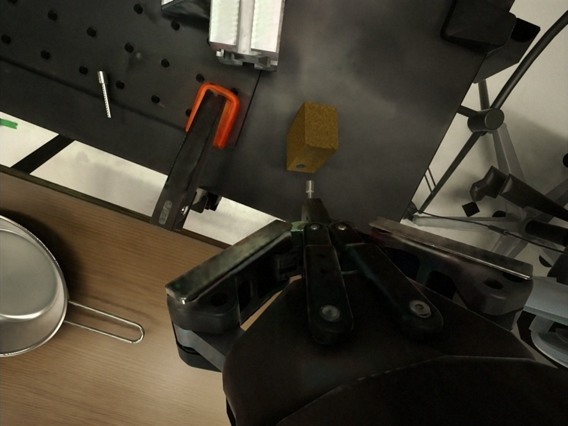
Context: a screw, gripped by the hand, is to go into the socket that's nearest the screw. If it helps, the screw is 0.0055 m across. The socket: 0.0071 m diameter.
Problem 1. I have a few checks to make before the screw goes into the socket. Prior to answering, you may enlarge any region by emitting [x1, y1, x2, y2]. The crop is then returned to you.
[260, 120, 360, 220]
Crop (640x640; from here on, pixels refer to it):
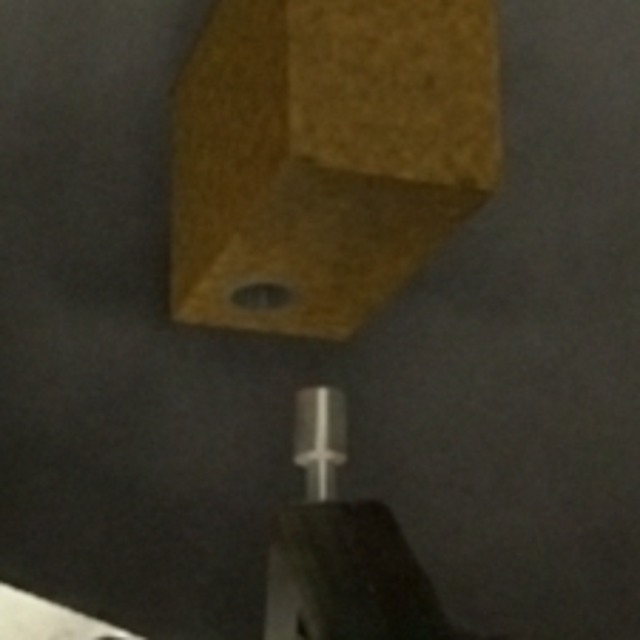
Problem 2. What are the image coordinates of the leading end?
[319, 394]
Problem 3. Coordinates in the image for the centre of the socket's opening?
[262, 296]
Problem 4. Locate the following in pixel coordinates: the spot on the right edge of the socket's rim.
[295, 296]
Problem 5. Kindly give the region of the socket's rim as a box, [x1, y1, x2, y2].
[230, 283, 295, 309]
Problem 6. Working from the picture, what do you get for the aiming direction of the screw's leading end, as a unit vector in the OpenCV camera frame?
[0.00, -0.97, 0.22]
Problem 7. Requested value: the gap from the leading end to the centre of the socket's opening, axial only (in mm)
12
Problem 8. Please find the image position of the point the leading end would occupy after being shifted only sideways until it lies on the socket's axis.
[263, 403]
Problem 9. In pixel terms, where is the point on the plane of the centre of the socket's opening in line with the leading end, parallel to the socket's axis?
[317, 286]
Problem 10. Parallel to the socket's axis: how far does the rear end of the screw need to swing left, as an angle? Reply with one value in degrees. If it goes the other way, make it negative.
0
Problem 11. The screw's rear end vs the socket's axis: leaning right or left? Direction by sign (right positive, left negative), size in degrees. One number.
0
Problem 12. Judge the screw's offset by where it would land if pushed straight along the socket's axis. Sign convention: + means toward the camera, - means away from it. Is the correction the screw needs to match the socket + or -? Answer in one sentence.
The correction is -.
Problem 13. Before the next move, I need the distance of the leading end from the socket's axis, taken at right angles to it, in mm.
7
